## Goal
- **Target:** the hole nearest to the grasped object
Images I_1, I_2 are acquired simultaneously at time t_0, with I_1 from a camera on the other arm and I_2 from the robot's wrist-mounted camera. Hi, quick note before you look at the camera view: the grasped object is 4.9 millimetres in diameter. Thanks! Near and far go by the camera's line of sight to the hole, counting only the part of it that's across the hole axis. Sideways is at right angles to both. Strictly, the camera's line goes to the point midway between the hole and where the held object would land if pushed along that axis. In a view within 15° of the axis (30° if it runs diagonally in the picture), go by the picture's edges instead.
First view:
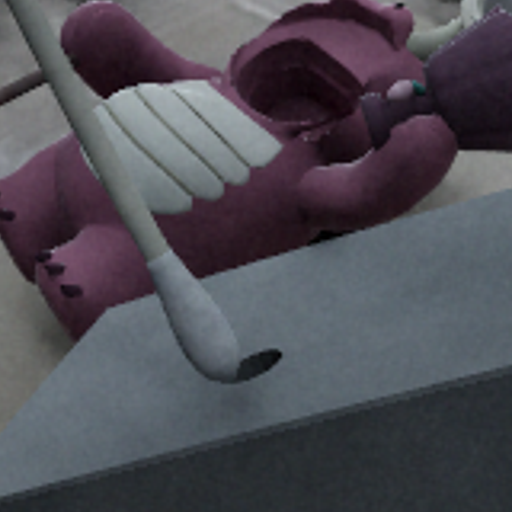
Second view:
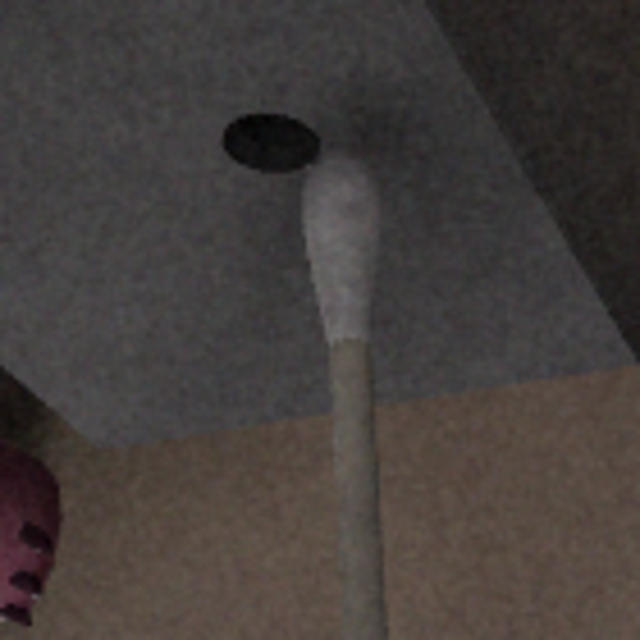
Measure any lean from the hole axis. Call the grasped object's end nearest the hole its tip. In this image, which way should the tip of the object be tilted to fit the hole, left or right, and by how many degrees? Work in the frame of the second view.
Right, 6 degrees
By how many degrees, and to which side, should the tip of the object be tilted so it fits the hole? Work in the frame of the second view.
6° to the right
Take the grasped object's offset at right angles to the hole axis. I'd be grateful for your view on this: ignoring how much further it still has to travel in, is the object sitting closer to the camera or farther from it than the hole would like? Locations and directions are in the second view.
closer
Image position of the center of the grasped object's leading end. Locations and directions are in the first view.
(230, 379)
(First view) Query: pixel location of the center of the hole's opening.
(253, 366)
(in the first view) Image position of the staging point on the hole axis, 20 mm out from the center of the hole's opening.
(170, 177)
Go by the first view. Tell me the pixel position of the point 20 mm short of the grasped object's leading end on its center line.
(125, 197)
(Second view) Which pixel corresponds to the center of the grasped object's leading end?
(340, 147)
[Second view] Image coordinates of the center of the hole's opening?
(271, 143)
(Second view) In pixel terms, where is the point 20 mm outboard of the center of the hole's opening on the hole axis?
(246, 427)
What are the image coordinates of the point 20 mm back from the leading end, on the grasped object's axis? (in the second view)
(355, 439)
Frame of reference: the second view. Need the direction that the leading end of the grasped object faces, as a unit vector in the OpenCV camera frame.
[-0.06, -0.93, 0.35]
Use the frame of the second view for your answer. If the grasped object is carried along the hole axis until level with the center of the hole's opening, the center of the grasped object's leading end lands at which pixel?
(341, 131)
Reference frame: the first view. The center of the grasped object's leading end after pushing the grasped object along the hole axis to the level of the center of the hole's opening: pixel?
(235, 390)
